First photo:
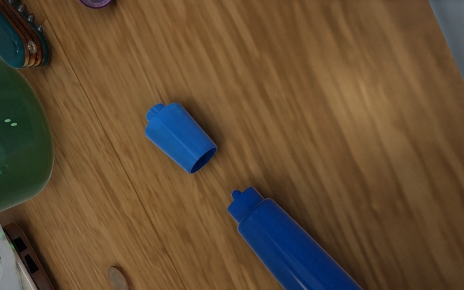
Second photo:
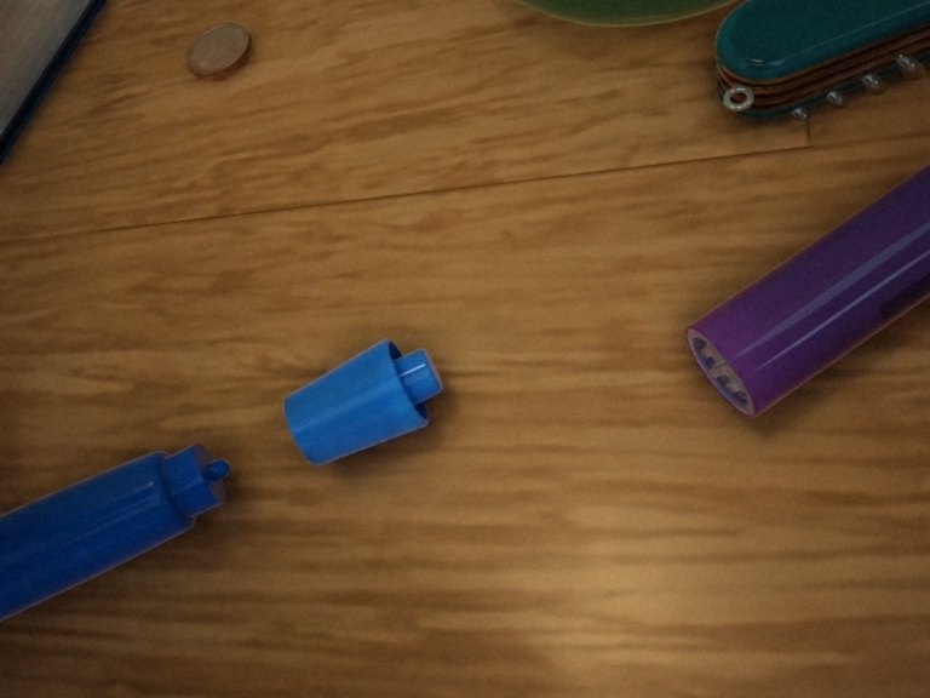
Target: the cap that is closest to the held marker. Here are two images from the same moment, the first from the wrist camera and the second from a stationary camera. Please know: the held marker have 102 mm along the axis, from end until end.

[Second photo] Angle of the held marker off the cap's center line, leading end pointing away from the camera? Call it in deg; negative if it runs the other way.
8
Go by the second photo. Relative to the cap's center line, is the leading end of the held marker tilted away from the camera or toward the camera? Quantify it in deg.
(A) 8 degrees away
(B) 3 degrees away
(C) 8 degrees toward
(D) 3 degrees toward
A
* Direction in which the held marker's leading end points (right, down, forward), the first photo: [-0.66, -0.67, 0.33]
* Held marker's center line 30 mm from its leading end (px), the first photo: [295, 258]
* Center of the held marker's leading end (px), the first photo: [233, 191]
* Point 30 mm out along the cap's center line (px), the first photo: [263, 220]
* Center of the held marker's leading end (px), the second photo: [229, 464]
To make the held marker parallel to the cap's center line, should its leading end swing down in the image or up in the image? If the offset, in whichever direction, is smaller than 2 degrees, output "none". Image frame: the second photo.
none
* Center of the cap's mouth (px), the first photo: [203, 160]
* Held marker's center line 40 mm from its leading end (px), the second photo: [28, 555]
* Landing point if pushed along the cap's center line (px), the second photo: [302, 429]
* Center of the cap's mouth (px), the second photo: [302, 431]
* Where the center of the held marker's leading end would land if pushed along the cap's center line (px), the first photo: [203, 160]
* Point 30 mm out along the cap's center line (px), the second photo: [163, 497]
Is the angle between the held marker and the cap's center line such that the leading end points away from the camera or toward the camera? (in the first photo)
Away
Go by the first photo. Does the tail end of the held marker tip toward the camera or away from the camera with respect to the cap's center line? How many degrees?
Toward, 8 degrees
